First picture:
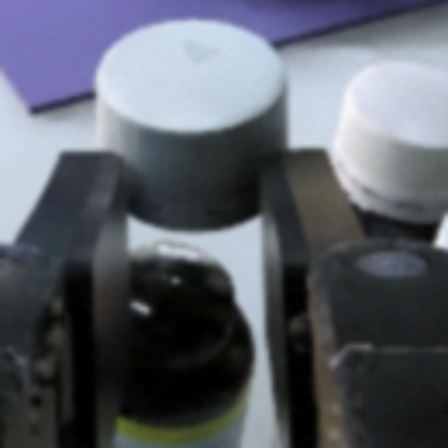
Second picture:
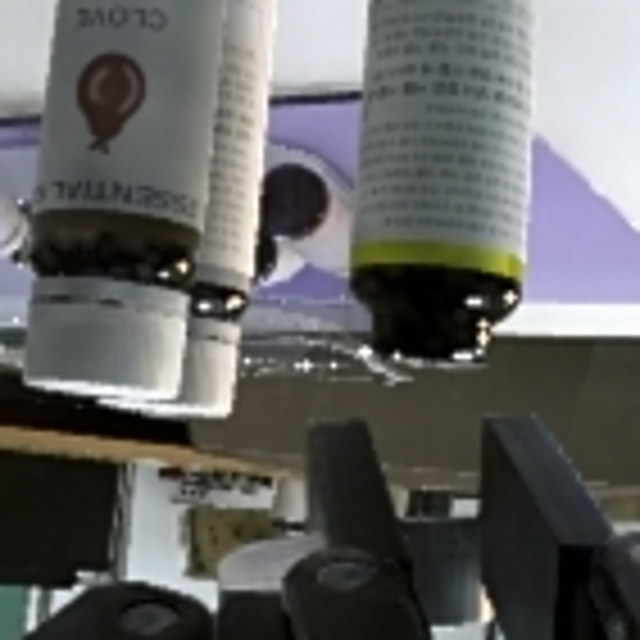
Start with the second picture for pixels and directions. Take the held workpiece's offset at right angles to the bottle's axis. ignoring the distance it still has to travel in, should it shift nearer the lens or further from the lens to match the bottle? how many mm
further from the lens, 2 mm

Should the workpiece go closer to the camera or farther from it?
Farther

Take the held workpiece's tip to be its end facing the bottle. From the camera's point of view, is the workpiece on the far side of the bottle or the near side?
The near side

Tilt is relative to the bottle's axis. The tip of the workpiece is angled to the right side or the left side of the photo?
It is angled to the left side.

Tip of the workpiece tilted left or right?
Left
